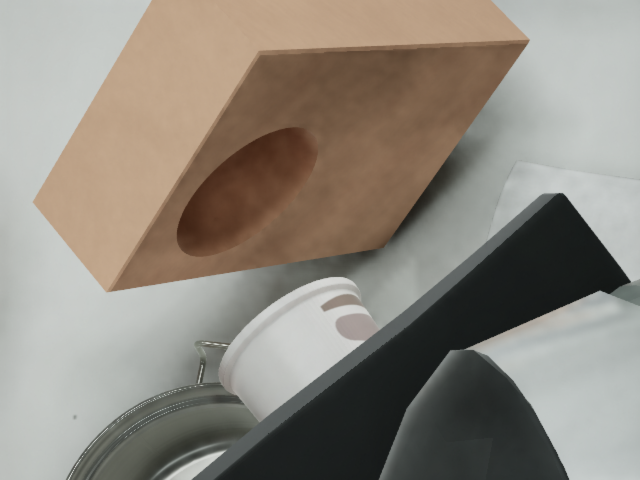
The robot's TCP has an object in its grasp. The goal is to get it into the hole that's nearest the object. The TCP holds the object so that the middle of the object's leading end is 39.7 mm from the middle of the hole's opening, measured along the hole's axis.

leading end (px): (287, 333)
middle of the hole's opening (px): (248, 193)
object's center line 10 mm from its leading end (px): (307, 360)
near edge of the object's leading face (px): (264, 308)
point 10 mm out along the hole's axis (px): (269, 217)
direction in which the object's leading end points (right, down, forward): [-0.56, -0.72, 0.41]
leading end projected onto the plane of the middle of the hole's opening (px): (203, 234)
